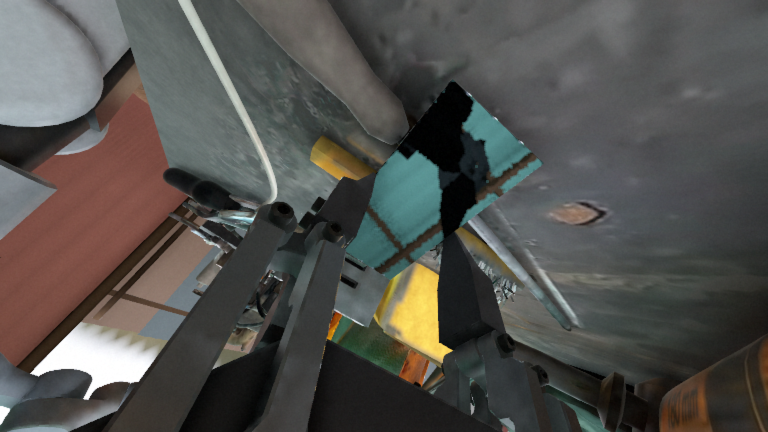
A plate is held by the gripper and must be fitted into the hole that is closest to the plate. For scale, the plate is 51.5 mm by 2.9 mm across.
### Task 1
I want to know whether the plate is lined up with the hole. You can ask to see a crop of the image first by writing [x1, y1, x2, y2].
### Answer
[260, 12, 680, 432]
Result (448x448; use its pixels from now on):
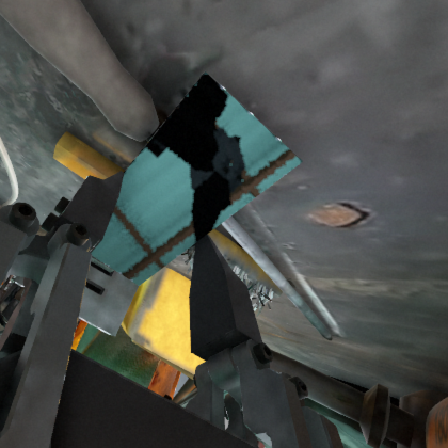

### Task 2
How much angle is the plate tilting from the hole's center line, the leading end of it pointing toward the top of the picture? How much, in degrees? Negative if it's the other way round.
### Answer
-22

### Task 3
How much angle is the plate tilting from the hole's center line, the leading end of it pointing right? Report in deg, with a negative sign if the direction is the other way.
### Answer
-18

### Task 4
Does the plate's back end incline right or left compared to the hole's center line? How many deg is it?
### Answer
right, 18 degrees

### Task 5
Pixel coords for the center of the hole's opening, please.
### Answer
(78, 278)

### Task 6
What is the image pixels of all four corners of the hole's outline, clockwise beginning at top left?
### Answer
(55, 260), (105, 288), (101, 295), (51, 267)

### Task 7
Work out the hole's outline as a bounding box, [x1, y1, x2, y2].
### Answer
[51, 260, 105, 295]

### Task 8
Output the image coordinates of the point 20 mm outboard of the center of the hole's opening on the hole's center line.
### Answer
(81, 275)

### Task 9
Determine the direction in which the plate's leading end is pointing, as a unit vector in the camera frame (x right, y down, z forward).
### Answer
[-0.57, 0.59, 0.57]

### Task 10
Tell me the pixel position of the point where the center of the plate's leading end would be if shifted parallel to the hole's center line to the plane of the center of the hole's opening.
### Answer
(80, 280)

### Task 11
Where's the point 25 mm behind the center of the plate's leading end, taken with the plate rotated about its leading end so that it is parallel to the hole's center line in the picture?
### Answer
(116, 255)
